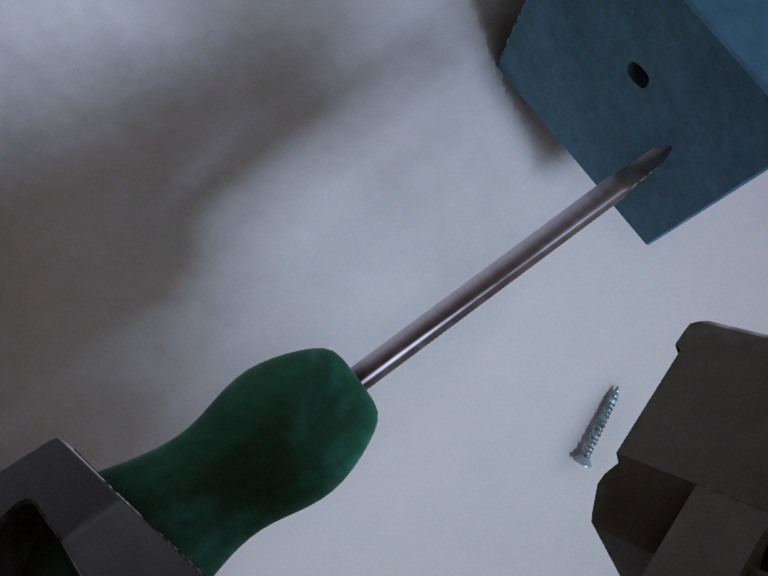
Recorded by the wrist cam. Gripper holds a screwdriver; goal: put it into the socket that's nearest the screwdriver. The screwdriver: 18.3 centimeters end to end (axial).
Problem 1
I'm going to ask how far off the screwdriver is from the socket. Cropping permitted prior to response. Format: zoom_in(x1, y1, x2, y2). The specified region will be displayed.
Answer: zoom_in(448, 0, 768, 320)
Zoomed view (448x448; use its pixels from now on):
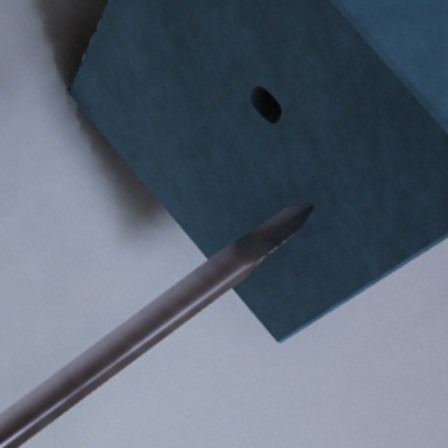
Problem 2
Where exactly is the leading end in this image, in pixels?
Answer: (311,205)
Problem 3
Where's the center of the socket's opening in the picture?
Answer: (265,105)
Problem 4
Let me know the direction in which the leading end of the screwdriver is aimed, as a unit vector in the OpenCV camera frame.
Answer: [0.80, -0.58, 0.14]
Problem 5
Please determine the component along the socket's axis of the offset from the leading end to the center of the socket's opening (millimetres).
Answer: 5 mm
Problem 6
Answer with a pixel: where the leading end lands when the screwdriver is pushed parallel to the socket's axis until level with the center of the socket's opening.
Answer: (338,184)
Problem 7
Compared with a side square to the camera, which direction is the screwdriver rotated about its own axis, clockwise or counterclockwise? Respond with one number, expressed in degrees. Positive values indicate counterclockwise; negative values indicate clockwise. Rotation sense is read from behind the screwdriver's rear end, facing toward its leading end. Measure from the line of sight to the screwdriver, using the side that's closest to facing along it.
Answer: 4
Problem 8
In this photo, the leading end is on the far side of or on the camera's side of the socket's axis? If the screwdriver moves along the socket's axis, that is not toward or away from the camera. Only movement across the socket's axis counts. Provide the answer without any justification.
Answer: camera's side
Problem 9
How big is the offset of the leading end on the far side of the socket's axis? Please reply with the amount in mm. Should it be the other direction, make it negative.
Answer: -2
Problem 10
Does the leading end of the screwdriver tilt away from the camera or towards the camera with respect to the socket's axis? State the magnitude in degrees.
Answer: towards, 2°
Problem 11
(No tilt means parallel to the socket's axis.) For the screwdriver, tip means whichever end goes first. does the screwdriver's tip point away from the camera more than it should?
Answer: no
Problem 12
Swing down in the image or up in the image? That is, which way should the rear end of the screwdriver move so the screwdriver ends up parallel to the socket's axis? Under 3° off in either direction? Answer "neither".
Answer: neither
